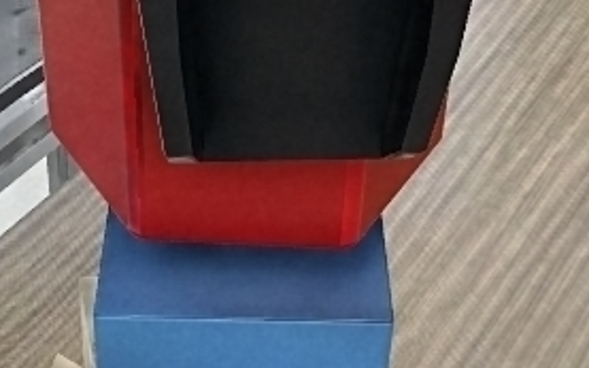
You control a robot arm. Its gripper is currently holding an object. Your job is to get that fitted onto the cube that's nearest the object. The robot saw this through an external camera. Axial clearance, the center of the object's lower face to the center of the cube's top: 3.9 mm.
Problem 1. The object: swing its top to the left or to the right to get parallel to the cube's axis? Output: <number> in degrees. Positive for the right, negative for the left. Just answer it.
0.3
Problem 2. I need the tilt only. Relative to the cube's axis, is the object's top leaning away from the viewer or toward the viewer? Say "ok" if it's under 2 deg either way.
Toward
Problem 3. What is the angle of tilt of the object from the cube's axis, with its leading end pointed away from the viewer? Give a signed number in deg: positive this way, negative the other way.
3.3
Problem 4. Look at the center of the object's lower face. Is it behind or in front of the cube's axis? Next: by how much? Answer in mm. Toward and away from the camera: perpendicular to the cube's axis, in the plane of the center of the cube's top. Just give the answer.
Behind, 13 mm
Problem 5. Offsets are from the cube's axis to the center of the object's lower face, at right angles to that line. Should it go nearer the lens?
Yes
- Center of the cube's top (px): (245, 230)
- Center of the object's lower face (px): (246, 134)
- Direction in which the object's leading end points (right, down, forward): [-0.06, 0.73, 0.68]
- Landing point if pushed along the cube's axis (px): (246, 163)
